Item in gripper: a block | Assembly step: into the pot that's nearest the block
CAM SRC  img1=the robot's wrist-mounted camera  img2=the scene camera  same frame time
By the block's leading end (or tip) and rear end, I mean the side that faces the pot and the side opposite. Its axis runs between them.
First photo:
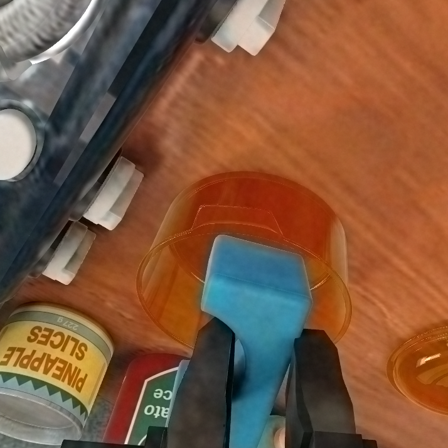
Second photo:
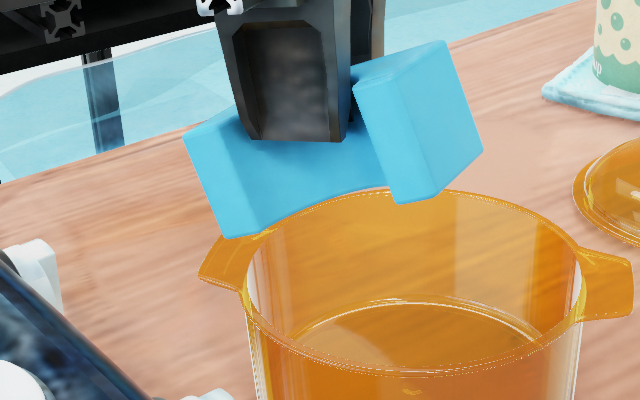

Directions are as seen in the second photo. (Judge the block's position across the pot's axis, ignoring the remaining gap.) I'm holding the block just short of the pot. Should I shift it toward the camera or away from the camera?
I should shift it toward the camera.
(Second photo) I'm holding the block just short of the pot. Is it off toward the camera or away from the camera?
It's off away from the camera.
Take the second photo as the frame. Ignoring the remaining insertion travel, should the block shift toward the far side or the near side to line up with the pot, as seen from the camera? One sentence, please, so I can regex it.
It should shift toward the near side.
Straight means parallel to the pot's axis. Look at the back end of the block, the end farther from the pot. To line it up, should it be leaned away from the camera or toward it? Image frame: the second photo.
Toward it
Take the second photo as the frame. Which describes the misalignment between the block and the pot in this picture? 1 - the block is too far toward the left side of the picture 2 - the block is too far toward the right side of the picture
1
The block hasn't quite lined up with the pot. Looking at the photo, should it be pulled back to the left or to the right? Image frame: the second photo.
It should be pulled back to the right.
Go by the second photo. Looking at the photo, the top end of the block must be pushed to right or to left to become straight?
right
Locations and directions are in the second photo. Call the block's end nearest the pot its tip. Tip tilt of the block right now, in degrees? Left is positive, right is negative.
-19°
